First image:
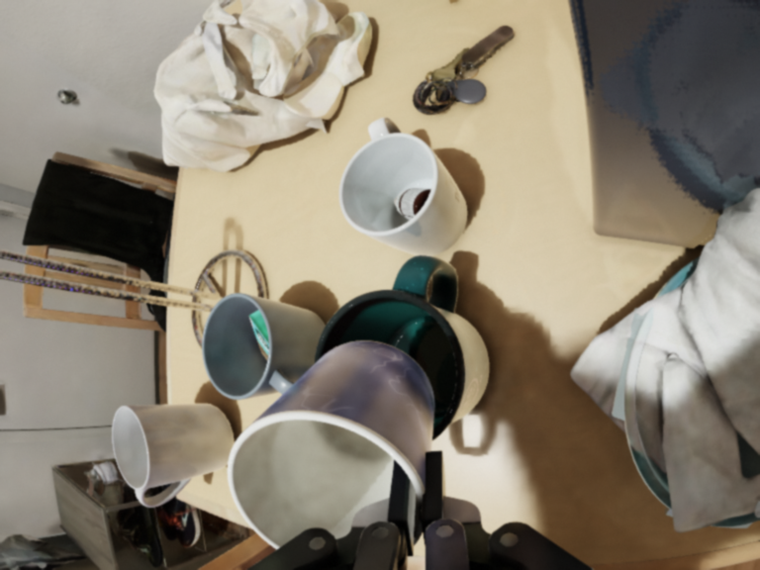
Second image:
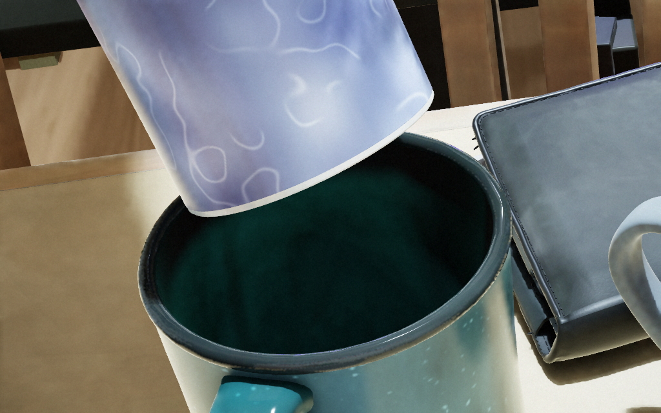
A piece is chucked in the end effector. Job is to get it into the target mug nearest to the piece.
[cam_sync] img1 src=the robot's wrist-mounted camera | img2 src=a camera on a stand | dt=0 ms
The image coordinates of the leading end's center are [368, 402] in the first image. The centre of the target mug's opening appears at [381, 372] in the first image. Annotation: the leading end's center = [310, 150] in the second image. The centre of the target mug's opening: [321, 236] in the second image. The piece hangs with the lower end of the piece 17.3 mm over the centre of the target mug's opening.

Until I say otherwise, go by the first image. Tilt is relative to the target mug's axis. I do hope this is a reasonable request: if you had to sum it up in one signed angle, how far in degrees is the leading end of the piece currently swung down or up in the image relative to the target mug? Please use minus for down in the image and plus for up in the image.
+20°
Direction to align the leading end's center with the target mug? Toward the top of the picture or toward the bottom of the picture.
up
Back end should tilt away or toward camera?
away
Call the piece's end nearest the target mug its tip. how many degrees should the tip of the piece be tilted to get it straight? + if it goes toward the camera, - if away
+14°
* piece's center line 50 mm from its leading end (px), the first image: [347, 447]
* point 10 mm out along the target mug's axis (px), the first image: [373, 373]
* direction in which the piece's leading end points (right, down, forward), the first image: [0.17, -0.14, 0.98]
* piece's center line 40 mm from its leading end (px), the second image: [247, 20]
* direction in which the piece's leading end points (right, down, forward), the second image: [0.42, 0.87, 0.26]
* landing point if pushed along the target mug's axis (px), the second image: [321, 200]
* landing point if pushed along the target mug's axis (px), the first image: [382, 399]
